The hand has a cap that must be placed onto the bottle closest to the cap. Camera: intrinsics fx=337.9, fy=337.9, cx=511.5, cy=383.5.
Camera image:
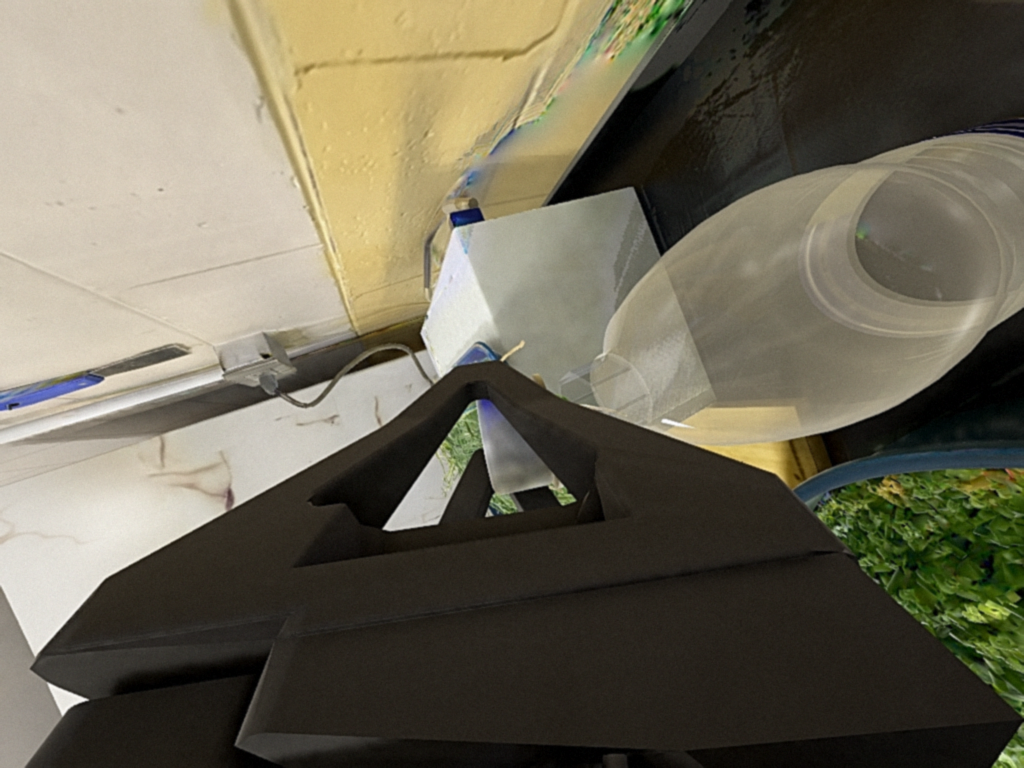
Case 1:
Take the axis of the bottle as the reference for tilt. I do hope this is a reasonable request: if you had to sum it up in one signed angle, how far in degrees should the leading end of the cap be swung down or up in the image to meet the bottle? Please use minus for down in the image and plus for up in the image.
+15°

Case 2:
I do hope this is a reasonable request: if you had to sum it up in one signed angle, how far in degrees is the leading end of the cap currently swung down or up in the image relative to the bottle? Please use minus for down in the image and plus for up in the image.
-15°

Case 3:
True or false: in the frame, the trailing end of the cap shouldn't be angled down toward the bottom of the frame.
False

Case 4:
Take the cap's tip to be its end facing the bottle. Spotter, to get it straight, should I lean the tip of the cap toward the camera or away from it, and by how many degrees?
Away from the camera, 14°

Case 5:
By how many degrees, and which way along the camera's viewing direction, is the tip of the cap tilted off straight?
14° toward the camera
